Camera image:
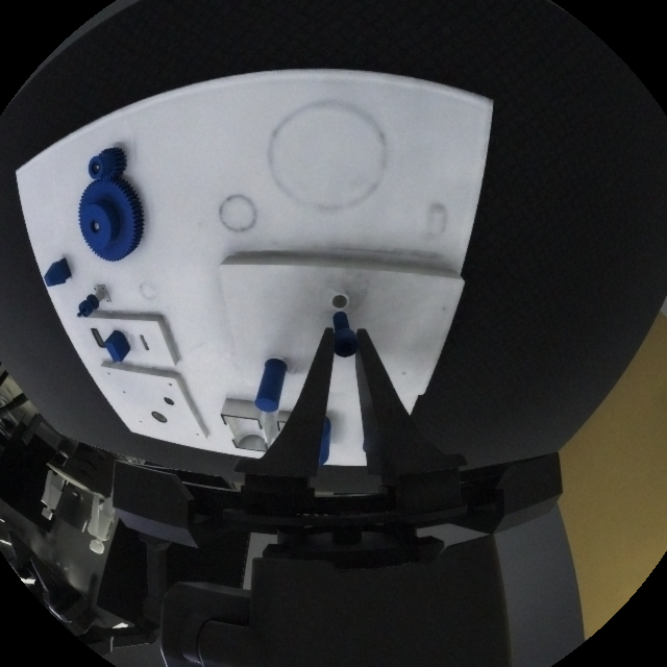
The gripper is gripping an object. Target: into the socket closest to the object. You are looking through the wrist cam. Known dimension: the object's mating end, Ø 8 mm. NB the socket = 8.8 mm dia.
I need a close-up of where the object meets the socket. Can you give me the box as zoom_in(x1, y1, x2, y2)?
zoom_in(280, 260, 390, 370)
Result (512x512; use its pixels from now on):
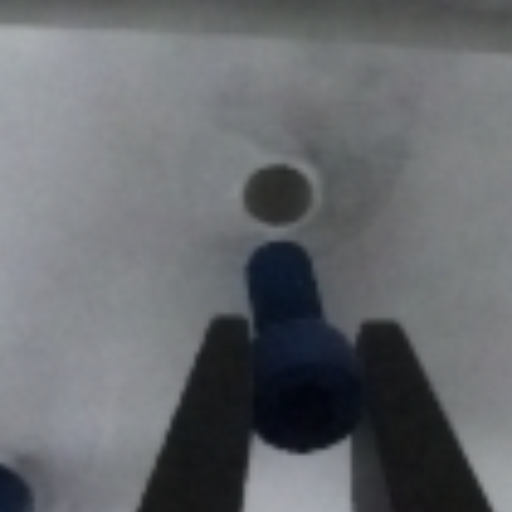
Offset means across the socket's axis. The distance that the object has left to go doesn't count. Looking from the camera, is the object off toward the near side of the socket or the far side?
Far side
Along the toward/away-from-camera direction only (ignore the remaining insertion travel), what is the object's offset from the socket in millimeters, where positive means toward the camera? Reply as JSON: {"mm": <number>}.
{"mm": -2.2}
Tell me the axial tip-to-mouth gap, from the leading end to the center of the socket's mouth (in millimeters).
12.9
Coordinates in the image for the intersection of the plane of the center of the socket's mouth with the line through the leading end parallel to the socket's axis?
[279, 210]
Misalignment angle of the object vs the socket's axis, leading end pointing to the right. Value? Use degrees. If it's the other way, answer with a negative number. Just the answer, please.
-7
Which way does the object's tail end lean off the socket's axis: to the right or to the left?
Right
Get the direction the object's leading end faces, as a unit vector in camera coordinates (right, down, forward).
[-0.09, -0.59, 0.80]
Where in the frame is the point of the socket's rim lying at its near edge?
[278, 166]
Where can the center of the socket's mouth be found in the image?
[277, 196]
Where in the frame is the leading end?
[277, 265]
